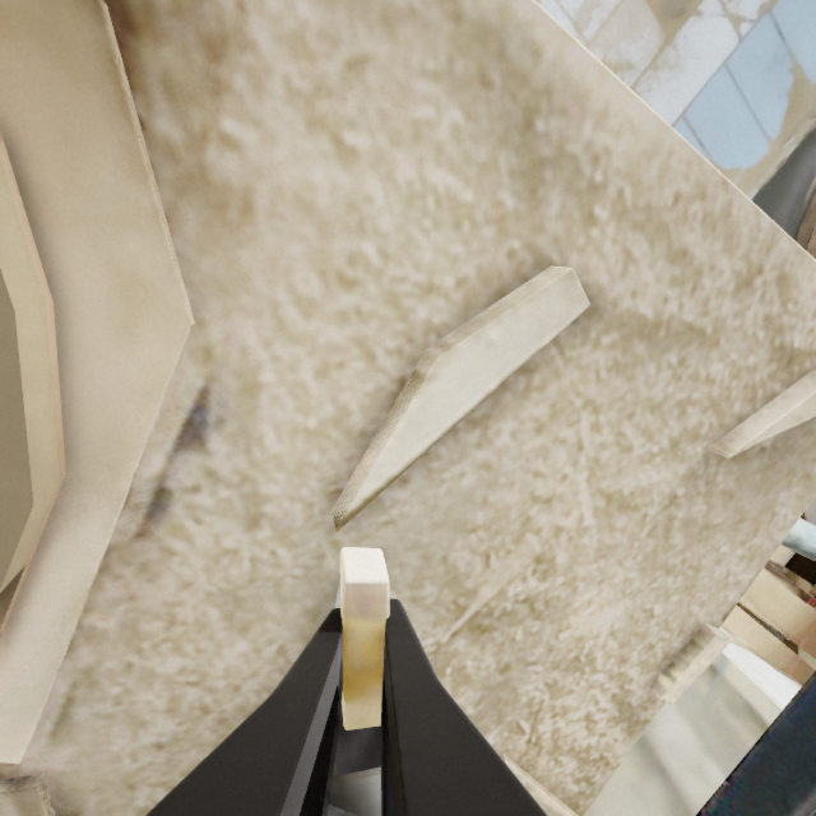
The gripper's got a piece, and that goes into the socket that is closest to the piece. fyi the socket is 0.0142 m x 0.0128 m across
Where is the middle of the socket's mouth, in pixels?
(363,741)
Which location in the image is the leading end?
(365,709)
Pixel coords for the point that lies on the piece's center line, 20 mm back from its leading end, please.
(365,653)
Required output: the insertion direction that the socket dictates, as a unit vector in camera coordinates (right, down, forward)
[-0.04, 0.95, 0.32]
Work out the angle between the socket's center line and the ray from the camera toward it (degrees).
34.8
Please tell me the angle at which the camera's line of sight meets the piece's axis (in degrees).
31.6
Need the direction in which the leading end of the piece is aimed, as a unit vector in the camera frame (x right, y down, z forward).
[-0.04, 0.91, 0.42]
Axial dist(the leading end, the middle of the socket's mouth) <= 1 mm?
no
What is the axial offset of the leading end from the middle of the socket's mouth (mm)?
5.2
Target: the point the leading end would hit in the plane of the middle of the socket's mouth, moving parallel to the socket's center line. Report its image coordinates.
(365,724)
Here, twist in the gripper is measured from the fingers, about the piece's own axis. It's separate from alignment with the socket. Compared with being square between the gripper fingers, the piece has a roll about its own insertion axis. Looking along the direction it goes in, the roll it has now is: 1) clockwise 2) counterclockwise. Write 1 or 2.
2
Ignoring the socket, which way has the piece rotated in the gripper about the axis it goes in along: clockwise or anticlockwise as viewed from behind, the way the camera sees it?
anticlockwise
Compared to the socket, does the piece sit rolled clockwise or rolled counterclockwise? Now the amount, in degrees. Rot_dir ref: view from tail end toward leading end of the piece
2.2° clockwise
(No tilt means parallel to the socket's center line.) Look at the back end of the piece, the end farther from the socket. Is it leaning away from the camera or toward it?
Toward it
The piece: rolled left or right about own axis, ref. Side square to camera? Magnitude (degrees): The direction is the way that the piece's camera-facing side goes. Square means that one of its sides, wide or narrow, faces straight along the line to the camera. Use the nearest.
5.4° right
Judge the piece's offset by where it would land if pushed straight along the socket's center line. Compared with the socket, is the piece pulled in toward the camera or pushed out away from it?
Pushed out
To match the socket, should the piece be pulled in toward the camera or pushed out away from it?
Pulled in
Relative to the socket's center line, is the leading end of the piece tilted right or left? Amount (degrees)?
0.3° right
